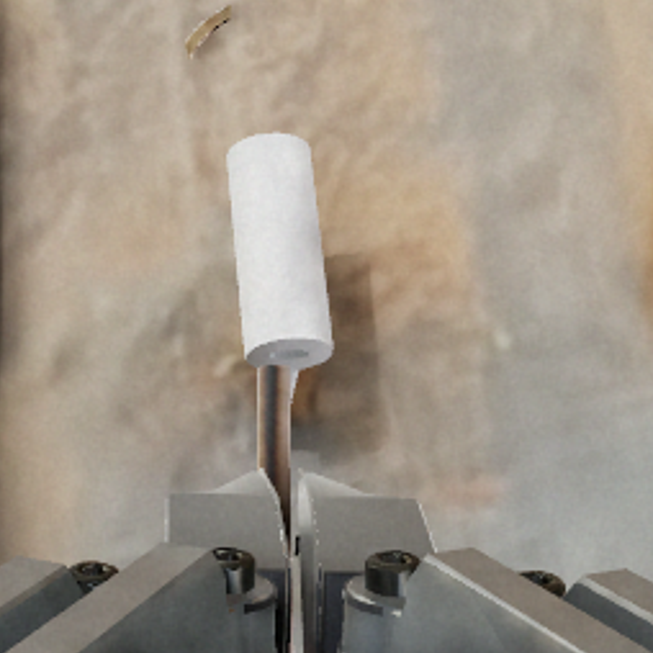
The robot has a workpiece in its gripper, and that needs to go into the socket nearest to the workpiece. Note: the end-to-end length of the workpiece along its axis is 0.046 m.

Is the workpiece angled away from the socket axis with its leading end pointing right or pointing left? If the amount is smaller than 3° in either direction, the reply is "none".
Right
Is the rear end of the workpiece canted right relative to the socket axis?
No
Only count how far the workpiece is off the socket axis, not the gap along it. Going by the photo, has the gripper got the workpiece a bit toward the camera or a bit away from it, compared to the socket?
A bit toward the camera, 5 mm.
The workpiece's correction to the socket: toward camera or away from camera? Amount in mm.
Away from camera, 5 mm.
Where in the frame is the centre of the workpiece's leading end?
(273, 367)
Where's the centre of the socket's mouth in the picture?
(289, 354)
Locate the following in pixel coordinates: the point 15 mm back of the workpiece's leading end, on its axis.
(275, 470)
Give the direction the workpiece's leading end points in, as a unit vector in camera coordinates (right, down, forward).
[0.02, -0.88, 0.48]
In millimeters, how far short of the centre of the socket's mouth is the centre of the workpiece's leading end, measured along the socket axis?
4 mm
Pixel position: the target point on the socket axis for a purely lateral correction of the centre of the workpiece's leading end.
(291, 378)
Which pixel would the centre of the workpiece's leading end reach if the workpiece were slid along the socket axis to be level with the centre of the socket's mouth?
(271, 343)
